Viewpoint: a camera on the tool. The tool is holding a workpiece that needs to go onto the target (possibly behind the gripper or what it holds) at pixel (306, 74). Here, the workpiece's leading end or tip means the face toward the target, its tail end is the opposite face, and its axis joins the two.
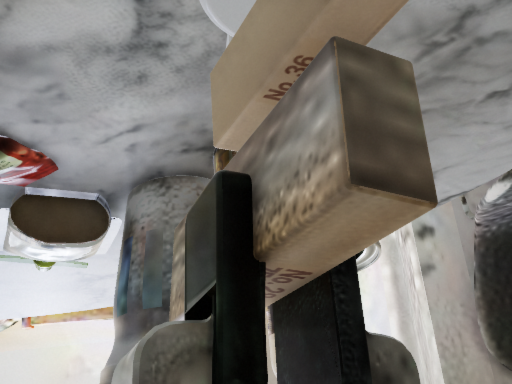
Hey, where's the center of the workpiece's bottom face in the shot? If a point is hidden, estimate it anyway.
(264, 164)
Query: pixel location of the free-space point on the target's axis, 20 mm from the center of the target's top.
(317, 154)
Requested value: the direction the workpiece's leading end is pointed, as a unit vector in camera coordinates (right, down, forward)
[-0.01, -0.89, 0.46]
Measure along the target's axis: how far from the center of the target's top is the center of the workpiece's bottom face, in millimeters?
21.7 mm
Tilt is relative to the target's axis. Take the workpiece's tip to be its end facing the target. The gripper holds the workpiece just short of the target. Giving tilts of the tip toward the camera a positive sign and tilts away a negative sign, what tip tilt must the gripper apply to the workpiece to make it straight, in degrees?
+3°
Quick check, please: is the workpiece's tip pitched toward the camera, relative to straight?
No
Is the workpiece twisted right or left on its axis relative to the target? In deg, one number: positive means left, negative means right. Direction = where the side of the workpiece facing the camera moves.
1
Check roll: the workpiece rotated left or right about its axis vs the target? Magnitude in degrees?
left, 1°
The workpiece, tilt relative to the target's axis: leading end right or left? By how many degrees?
right, 3°
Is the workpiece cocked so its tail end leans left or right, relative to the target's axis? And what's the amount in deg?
left, 3°
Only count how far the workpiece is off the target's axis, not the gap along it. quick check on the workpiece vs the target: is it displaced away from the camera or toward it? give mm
toward the camera, 1.4 mm
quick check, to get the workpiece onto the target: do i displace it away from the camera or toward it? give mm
away from the camera, 1.4 mm
